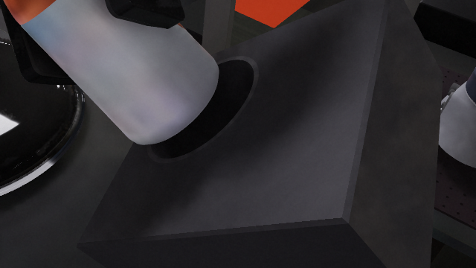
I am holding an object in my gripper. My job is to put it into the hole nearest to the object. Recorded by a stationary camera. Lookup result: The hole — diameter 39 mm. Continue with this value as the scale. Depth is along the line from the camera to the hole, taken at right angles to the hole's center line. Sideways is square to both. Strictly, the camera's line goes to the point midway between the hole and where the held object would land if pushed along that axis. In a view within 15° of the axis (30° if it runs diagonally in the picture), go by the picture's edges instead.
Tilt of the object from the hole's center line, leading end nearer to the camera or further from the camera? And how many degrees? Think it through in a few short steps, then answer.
If it were straight, the object would be seen about 67° from end-on
It's seen about 65° from end-on
Its rear end leans 67 - 65 = 2° nearer to the camera, so its leading end points further from the camera
Answer: Further, 2°

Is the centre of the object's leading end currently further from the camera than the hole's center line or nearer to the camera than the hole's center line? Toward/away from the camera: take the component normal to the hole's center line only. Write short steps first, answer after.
Leading end at (177, 104), hole at (200, 106)
Gap along the axis ≈ 3.1 mm
Pushed straight in, it lands at (184, 111)
Its miss has a component of 7.3 px further from the camera
Scale that way ≈ 1.39 px/mm
Offset = 7.3 / 1.39 = 5.3 mm
Answer: Further
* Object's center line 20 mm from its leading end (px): (133, 58)
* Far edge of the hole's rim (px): (182, 89)
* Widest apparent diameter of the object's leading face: 109 px
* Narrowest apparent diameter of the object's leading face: 46 px
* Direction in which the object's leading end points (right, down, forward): [0.57, 0.63, 0.53]
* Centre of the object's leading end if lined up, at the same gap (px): (193, 99)
